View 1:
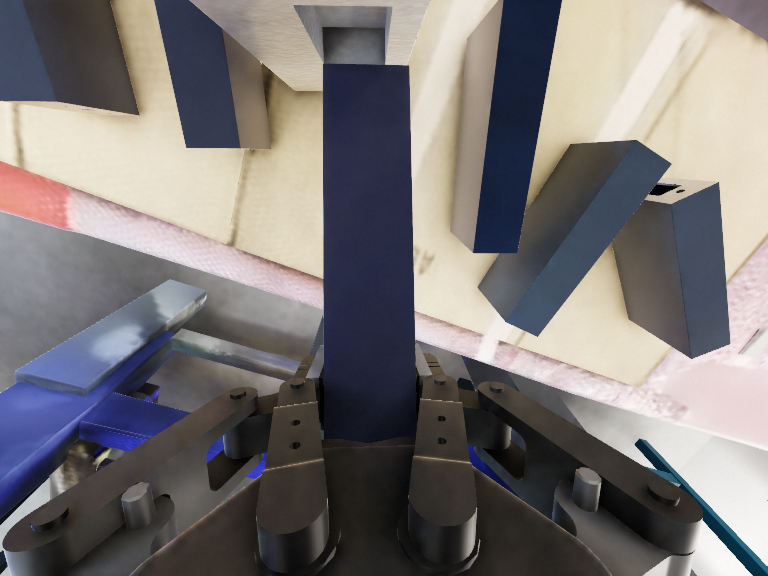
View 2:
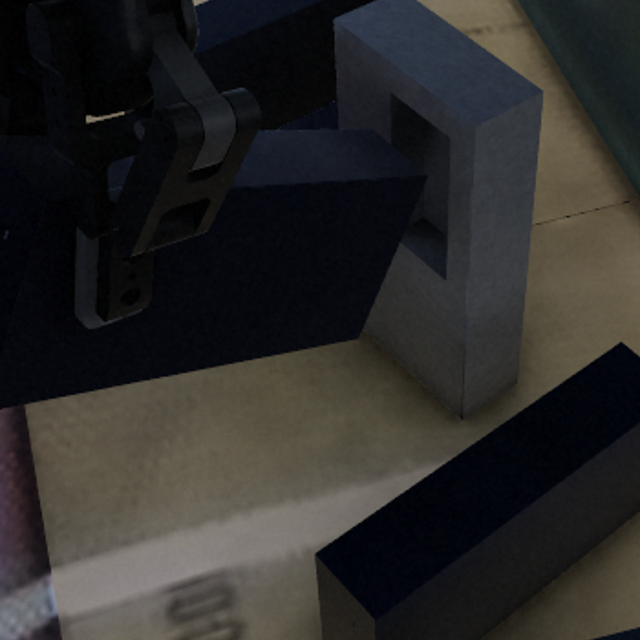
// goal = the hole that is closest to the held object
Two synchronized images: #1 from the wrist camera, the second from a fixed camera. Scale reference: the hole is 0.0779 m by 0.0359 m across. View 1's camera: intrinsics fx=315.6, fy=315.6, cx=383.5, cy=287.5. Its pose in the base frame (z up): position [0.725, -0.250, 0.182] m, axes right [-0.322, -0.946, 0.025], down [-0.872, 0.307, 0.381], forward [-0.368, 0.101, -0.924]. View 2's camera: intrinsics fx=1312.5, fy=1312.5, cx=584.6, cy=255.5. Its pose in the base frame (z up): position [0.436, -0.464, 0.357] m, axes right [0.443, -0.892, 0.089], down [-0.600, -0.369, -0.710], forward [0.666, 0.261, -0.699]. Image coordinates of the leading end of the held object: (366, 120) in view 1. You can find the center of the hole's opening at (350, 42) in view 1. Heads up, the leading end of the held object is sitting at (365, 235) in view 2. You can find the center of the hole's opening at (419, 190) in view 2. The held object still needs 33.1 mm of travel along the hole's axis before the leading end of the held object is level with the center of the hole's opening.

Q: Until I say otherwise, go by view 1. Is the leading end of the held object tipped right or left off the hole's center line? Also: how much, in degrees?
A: 1° right
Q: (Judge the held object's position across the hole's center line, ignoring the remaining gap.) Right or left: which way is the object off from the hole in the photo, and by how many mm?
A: Right, 7.2 mm
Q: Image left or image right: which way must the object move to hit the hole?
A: Image left
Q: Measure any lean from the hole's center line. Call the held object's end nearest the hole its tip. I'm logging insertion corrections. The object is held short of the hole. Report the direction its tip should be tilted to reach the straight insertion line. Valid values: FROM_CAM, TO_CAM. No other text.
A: TO_CAM
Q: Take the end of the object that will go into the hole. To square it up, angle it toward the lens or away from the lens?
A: Toward the lens
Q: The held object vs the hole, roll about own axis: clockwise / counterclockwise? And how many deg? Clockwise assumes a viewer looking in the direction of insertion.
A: 1° clockwise
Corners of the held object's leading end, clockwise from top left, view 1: (322, 62), (409, 64), (394, 156), (339, 156)
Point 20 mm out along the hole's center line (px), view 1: (351, 91)
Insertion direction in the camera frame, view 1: [0.00, -0.92, -0.38]
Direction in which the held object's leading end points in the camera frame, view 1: [-0.02, -1.00, 0.06]
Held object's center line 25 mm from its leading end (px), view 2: (316, 240)
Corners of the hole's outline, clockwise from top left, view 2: (390, 91), (450, 138), (446, 281), (392, 235)
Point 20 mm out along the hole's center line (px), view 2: (380, 211)
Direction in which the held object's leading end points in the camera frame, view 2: [0.59, -0.09, 0.80]
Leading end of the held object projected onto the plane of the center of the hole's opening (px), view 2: (430, 199)
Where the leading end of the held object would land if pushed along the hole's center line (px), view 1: (365, 42)
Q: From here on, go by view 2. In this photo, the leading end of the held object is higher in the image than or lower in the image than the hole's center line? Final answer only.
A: Lower
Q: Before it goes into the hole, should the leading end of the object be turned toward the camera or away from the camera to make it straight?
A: toward
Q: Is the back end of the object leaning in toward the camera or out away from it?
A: toward
